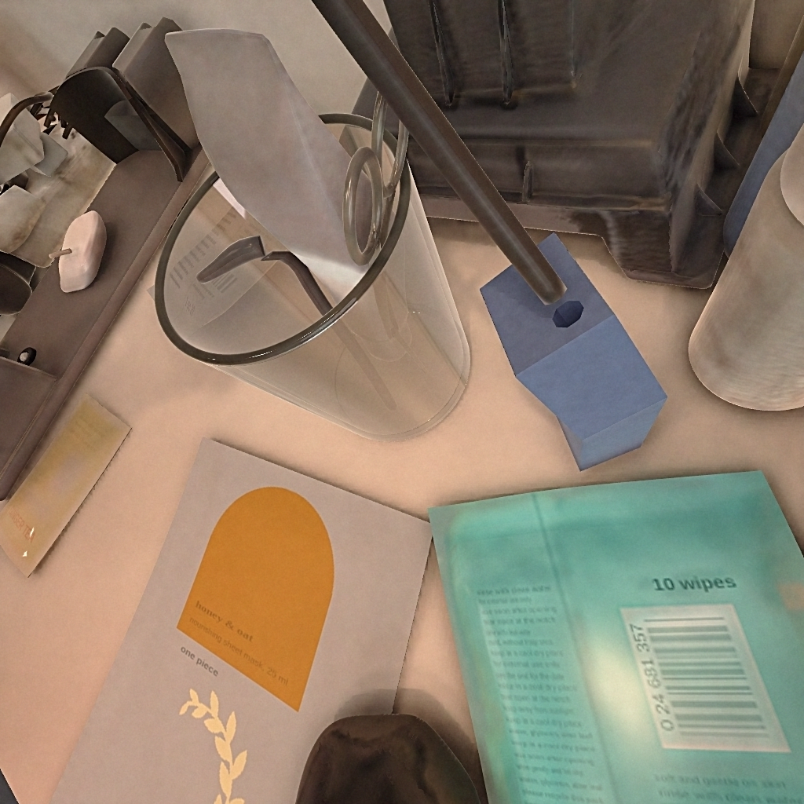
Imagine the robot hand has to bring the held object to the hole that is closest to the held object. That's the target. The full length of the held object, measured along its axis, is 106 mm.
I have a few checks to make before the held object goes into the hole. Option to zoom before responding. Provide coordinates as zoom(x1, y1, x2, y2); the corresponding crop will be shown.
zoom(450, 190, 660, 400)
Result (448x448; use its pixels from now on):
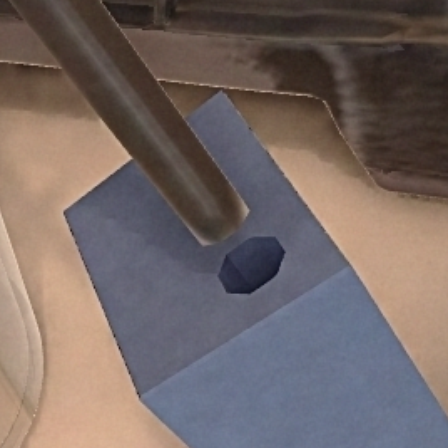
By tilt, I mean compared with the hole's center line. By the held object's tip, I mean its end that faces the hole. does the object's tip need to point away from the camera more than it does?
yes
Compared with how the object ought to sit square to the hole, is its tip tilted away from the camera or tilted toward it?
Toward it
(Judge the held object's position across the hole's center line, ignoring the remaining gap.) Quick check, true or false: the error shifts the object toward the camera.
True
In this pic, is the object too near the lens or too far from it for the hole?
Too near
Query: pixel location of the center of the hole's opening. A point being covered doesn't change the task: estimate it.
(250, 265)
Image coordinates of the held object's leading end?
(223, 224)
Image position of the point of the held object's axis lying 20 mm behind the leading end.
(101, 52)
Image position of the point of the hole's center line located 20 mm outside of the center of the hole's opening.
(151, 134)
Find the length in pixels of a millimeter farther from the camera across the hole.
7.2
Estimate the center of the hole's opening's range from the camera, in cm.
9.7 cm
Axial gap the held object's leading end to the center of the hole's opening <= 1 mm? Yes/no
no
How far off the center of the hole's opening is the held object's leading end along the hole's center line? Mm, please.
8.2 mm
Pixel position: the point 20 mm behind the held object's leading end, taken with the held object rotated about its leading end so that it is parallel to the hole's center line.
(110, 74)
